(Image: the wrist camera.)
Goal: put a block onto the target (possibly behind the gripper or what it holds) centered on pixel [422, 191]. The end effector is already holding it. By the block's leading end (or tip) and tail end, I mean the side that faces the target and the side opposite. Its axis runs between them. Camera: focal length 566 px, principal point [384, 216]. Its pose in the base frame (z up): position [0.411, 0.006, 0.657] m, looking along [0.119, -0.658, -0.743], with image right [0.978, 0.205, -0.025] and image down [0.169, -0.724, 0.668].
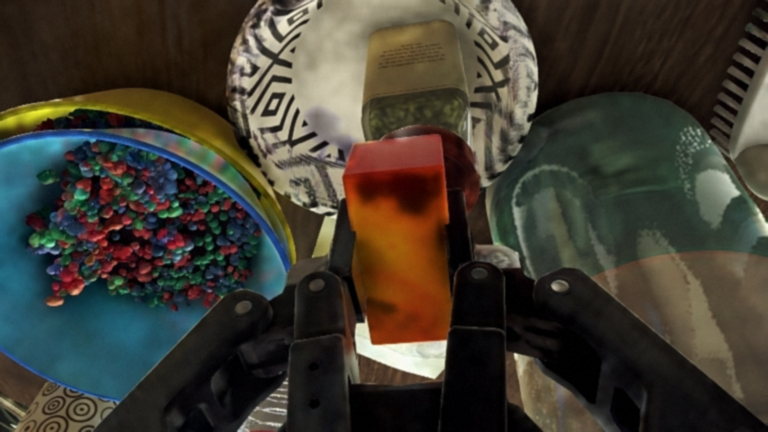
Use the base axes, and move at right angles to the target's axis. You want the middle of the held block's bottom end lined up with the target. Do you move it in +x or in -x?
+x
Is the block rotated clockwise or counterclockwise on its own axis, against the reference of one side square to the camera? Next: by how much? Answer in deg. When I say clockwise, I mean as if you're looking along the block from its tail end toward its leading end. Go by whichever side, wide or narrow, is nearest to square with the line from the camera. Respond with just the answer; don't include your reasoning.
counterclockwise, 9 degrees
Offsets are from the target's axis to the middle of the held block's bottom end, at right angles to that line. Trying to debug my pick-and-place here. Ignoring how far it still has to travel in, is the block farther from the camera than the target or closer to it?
Closer
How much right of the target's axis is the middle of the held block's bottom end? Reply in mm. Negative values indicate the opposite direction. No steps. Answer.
-5.8
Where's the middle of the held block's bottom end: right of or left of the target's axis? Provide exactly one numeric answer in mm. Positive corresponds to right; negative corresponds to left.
-5.8
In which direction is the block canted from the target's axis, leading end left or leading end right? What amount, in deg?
right, 1 degree
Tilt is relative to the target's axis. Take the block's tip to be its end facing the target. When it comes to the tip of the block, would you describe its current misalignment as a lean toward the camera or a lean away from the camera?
Away
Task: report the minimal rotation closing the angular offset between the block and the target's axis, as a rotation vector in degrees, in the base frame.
[15, 5, 0]
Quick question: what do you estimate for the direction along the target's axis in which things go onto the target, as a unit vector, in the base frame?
[0.00, 0.00, -1.00]
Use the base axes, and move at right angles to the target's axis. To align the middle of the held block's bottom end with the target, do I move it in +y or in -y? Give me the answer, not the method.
-y
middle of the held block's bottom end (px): [406, 220]
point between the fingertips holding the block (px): [403, 214]
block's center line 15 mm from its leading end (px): [405, 241]
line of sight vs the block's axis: 26 degrees
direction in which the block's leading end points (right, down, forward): [0.06, -0.44, 0.90]
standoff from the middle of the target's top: 23.4 mm
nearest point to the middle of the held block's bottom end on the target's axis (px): [423, 234]
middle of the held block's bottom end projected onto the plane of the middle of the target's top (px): [406, 177]
